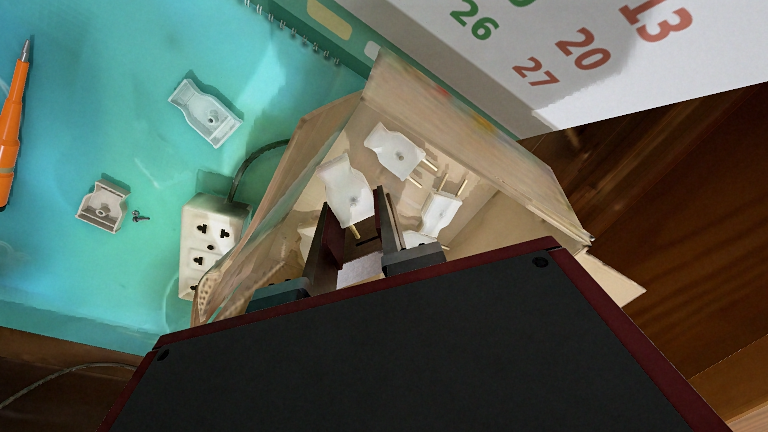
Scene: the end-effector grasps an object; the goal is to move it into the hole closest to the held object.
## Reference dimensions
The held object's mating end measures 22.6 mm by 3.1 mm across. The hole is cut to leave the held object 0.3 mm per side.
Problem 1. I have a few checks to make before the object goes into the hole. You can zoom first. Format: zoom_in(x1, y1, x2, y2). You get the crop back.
zoom_in(290, 140, 440, 290)
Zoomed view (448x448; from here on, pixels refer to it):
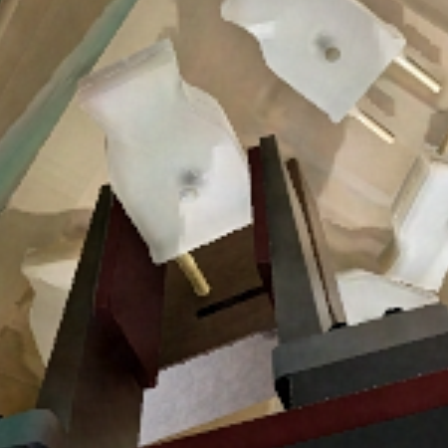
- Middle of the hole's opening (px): (240, 297)
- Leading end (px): (240, 275)
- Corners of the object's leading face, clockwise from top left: (197, 290), (281, 252), (284, 260), (199, 298)
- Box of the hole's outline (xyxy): [195, 275, 287, 320]
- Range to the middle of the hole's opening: 18.8 cm
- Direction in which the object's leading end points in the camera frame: [0.35, 0.70, 0.62]
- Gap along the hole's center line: 0.001 m
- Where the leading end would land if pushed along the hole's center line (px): (242, 279)
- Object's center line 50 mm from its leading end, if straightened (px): (145, 94)
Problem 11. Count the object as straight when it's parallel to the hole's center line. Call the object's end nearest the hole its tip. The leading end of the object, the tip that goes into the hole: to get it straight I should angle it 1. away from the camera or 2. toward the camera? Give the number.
2
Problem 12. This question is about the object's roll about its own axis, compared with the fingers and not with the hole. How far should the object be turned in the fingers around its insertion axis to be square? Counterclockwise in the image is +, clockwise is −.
-8°
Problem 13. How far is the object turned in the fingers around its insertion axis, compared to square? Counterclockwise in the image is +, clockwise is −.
8°
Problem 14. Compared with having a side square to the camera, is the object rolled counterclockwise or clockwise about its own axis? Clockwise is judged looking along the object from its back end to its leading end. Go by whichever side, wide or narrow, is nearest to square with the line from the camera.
Clockwise
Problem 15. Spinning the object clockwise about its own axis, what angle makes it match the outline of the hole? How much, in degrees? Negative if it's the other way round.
5
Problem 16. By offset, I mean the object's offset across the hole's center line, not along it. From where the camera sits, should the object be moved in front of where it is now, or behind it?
in front
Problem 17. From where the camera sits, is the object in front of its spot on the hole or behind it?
behind
